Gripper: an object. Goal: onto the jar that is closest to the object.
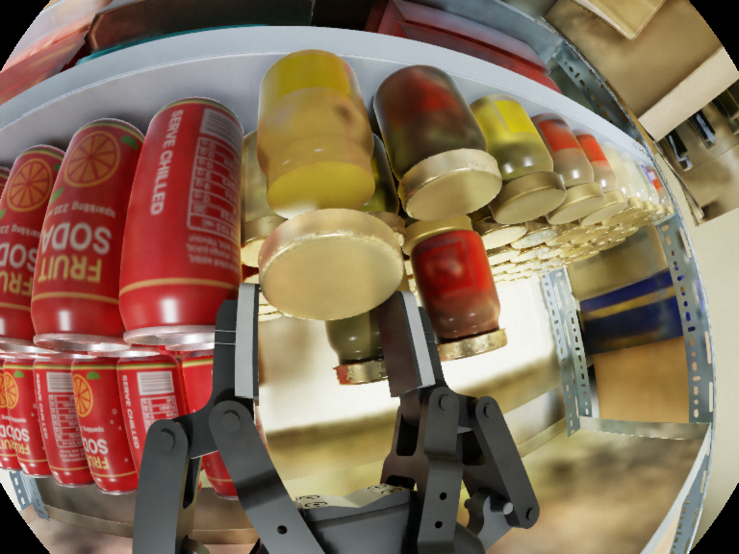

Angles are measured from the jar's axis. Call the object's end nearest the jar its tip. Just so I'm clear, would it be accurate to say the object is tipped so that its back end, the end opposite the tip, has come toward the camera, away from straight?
Yes
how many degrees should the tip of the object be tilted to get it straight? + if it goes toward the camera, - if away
+21°
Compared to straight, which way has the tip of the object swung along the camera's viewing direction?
Away from the camera
